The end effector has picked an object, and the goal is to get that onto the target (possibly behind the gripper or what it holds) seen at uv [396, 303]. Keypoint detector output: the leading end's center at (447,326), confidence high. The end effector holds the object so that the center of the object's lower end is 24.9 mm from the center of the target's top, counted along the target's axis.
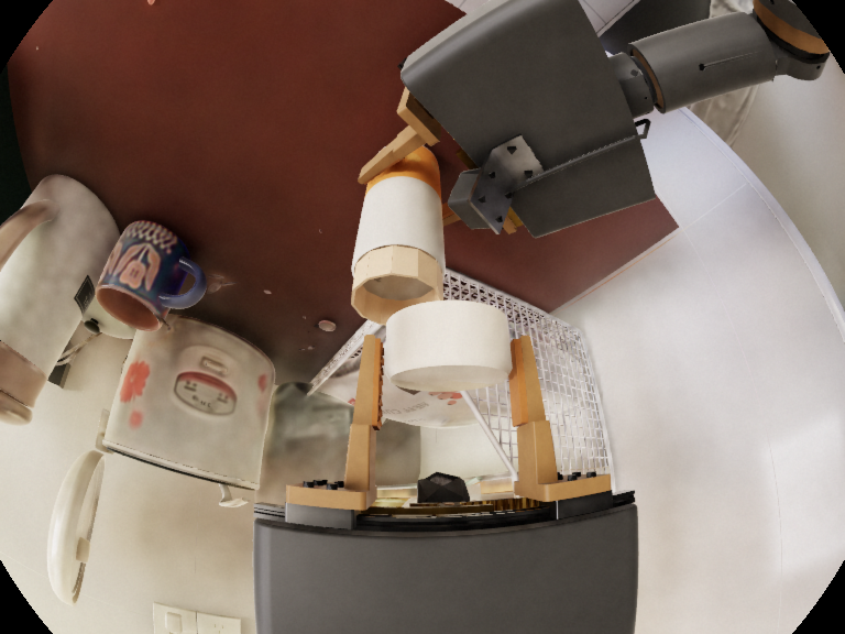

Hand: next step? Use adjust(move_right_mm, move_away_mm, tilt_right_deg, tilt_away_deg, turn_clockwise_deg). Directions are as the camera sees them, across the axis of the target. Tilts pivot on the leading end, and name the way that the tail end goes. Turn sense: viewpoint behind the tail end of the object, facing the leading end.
adjust(-23.5, 18.6, -1, -9, 0)
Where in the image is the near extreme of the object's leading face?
(452,300)
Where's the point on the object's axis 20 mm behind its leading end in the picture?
(448,372)
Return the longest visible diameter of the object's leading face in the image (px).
121 px
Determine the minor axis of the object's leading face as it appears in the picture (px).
46 px
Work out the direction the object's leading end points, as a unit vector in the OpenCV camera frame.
[-0.01, -0.92, 0.40]
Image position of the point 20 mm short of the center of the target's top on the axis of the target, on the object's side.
(394,337)
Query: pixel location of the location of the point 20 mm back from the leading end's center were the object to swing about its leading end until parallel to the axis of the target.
(448,370)
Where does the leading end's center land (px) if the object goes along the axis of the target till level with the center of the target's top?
(445,280)
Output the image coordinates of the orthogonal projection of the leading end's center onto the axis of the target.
(394,346)
